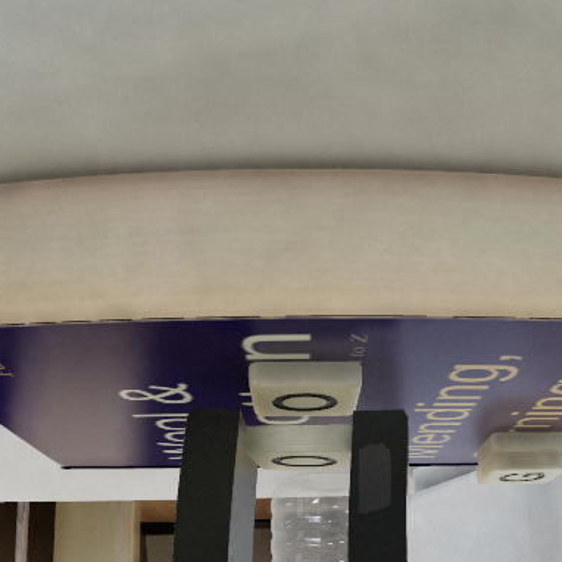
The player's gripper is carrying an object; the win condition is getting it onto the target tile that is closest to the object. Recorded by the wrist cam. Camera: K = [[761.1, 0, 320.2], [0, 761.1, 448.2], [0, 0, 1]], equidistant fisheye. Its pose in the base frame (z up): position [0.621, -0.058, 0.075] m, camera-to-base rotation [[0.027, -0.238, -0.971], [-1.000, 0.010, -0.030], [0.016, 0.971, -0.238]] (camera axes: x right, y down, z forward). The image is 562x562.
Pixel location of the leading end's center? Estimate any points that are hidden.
[305, 437]

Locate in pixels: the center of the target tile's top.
[305, 402]

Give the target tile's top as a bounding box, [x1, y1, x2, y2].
[247, 384, 363, 417]

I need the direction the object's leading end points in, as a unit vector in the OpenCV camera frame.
[0.01, -0.98, 0.20]

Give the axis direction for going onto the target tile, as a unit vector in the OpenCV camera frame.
[-0.02, -0.97, 0.24]

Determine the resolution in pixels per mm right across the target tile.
5.6

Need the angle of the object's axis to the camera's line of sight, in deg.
78

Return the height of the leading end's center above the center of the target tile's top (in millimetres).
6.5

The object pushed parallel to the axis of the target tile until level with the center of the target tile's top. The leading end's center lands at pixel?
[304, 402]

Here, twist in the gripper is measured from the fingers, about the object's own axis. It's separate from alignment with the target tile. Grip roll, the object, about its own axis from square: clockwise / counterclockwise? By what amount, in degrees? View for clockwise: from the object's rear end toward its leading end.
2° counterclockwise

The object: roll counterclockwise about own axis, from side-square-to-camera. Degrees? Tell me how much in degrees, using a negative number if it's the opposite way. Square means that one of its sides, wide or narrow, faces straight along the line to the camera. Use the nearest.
+8

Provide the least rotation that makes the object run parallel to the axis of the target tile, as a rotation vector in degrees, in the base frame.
[1, 3, 0]

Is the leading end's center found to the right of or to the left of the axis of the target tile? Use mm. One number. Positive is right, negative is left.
-0.1

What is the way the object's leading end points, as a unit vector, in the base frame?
[0.04, -0.03, -1.00]

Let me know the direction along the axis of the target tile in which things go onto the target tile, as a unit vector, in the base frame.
[0.00, 0.00, -1.00]

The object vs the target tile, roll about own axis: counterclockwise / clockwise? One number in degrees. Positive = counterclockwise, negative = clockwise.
+8

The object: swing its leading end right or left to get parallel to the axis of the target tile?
Left

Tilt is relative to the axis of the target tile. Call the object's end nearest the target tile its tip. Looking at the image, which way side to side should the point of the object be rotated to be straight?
Left

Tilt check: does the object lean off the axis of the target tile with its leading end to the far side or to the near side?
Near side

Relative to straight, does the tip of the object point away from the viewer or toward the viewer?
toward
